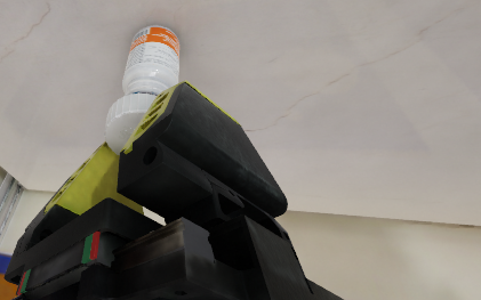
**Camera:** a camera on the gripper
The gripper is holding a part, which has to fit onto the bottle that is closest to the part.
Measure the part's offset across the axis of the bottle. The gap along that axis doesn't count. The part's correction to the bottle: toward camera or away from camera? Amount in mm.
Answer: Away from camera, 21 mm.

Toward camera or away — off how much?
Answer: 21 mm toward the camera.

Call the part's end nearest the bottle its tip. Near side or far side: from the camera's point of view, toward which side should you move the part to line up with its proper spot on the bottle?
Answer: Far side

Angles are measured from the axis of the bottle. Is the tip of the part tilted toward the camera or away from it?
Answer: away

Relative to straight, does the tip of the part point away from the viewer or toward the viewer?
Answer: away

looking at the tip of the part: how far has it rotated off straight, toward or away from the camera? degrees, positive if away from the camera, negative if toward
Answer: +11°

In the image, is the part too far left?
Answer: Yes

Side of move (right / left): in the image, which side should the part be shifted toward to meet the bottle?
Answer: Right

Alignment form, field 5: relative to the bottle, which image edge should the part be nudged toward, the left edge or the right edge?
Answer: Right edge

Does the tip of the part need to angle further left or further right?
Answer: Further right
